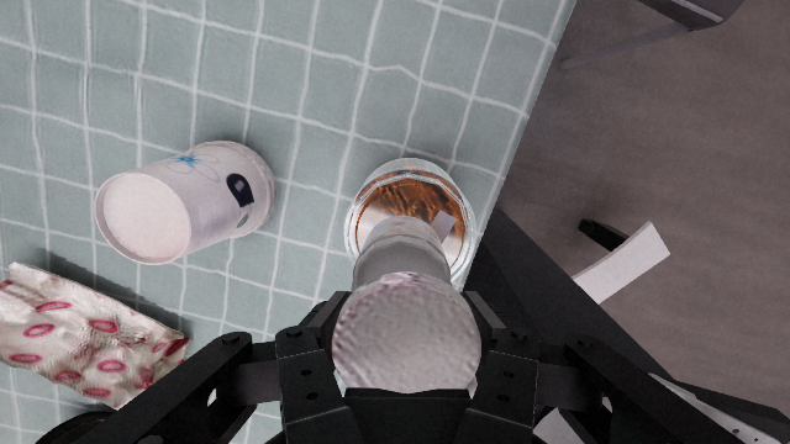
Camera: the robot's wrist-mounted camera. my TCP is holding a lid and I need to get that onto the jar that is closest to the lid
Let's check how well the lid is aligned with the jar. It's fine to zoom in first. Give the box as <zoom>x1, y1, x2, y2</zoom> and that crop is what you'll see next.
<zoom>260, 174, 530, 444</zoom>
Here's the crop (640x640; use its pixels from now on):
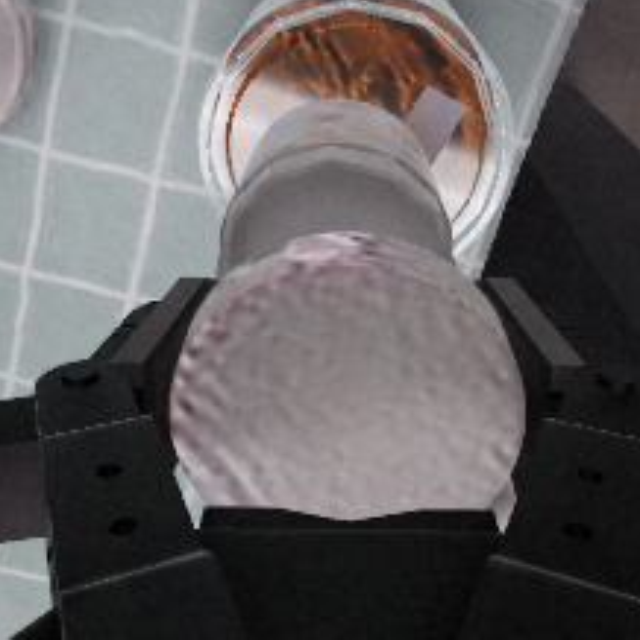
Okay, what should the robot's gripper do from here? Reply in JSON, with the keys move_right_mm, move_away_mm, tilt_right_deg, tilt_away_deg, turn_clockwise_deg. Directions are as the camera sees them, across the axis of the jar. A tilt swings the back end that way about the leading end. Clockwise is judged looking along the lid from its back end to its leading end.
{"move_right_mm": -2.4, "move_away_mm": -2.7, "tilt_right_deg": -1, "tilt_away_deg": 1, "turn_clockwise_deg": 0}
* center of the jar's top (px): (335, 271)
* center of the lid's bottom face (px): (345, 381)
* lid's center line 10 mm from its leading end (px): (346, 421)
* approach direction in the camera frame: [0.04, -0.30, 0.95]
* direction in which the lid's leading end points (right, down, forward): [0.03, -0.29, 0.96]
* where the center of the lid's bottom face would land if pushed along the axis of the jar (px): (346, 283)
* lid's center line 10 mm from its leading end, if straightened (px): (345, 421)
